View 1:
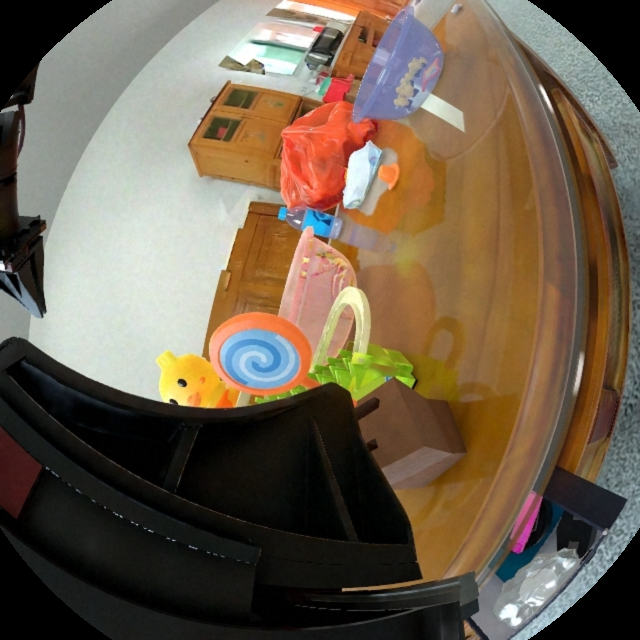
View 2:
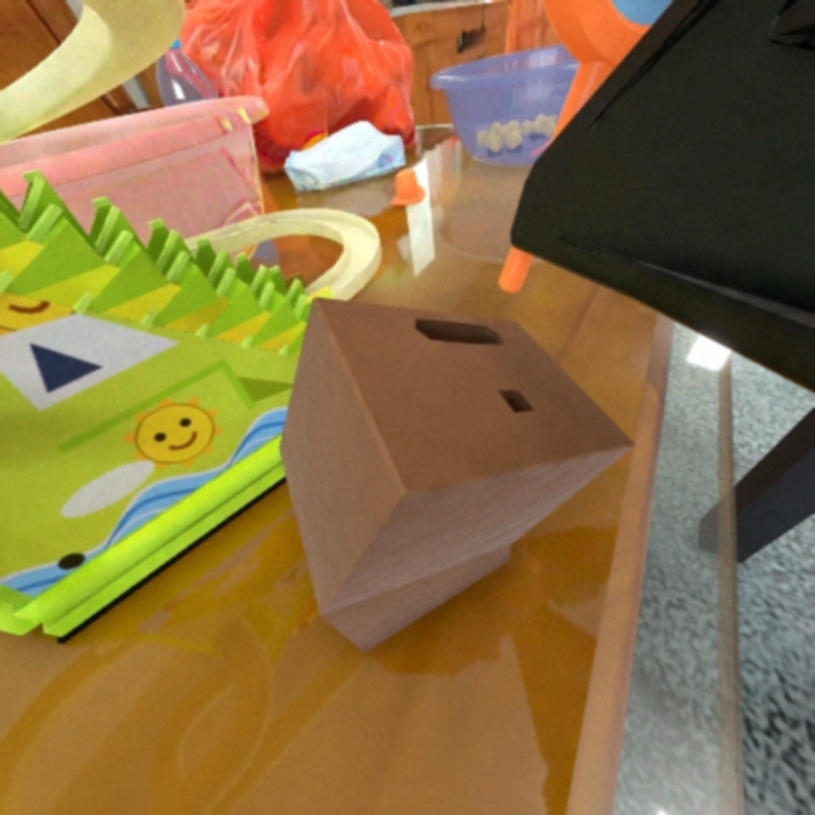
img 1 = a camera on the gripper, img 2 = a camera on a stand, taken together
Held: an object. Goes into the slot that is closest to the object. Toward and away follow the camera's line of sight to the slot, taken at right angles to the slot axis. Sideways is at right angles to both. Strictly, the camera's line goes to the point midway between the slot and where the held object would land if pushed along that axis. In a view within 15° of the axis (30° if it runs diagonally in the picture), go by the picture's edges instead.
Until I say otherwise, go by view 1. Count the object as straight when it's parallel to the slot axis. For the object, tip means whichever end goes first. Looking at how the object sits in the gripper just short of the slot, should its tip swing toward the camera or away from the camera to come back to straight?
Its tip should swing 10° away from the camera.

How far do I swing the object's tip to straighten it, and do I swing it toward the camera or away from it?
10°, away from the camera

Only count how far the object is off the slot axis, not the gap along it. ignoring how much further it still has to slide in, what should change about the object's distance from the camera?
make it farther

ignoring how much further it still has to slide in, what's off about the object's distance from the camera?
it's too close

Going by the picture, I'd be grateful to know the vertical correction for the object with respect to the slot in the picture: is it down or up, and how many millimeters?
Down, 2 mm

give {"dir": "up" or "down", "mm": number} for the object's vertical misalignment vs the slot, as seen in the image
{"dir": "up", "mm": 2}
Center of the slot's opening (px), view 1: (361, 411)
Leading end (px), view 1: (355, 404)
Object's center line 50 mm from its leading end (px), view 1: (268, 362)
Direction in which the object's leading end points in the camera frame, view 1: [0.77, 0.49, 0.40]
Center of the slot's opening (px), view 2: (461, 332)
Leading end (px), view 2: (507, 291)
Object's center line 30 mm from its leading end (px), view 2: (583, 96)
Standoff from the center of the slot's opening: 12 mm
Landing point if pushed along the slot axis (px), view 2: (478, 337)
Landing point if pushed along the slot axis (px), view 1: (368, 410)

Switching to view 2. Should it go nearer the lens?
Yes

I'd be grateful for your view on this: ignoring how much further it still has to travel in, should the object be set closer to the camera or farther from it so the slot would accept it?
closer
